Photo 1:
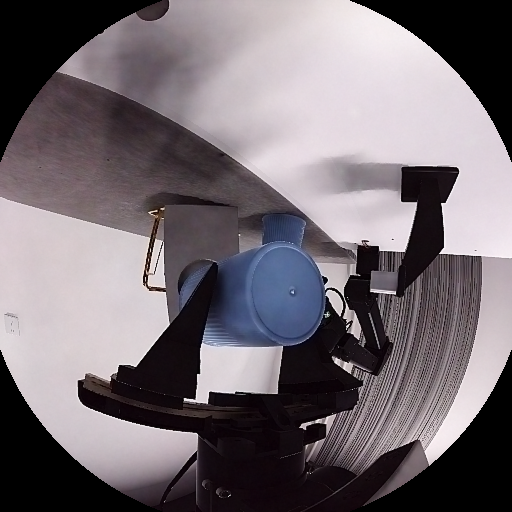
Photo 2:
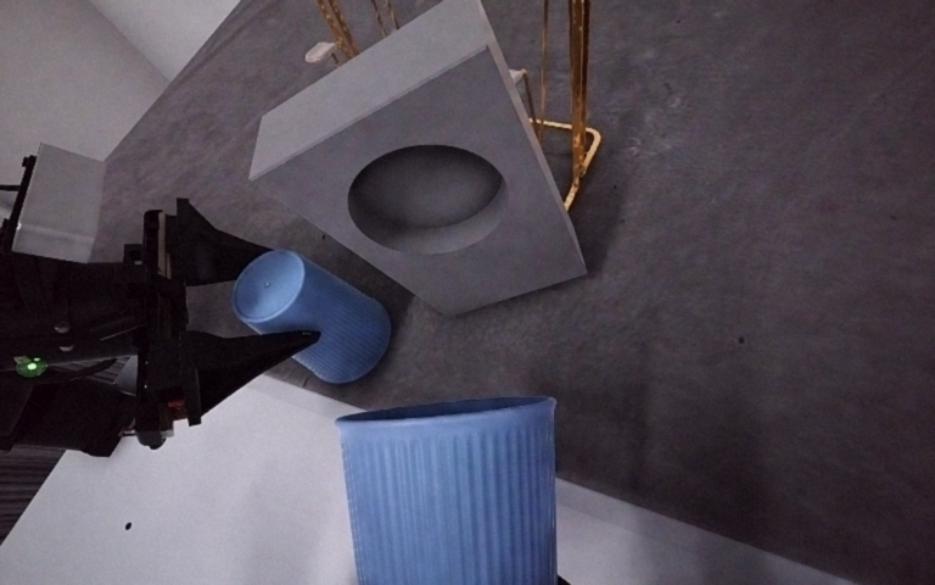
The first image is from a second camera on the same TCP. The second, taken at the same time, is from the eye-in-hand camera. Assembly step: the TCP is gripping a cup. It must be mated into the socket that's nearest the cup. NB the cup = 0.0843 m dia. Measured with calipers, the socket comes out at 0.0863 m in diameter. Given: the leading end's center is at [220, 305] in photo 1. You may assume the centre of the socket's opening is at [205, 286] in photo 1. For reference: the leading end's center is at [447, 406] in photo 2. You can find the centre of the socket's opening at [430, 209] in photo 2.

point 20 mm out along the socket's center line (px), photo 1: [207, 287]
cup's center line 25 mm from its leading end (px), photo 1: [229, 303]
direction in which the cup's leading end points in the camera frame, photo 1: [-0.52, 0.29, 0.80]
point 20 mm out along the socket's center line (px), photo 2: [432, 238]
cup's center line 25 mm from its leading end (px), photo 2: [452, 474]
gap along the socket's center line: 107.9 mm
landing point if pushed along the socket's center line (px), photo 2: [429, 198]
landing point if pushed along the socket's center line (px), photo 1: [202, 291]

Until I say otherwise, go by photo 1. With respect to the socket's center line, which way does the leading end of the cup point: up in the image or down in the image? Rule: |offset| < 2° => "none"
down

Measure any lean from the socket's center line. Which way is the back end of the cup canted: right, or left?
It's canted right.

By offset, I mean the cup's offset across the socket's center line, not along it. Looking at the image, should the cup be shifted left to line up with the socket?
No

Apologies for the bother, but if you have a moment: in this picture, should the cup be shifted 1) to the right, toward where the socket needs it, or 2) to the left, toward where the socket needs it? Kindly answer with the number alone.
1

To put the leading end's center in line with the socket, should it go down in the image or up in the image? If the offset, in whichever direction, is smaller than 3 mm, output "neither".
up

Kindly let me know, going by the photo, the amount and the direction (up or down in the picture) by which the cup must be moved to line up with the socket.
Up, 7.8 mm

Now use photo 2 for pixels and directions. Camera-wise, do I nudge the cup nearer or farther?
farther
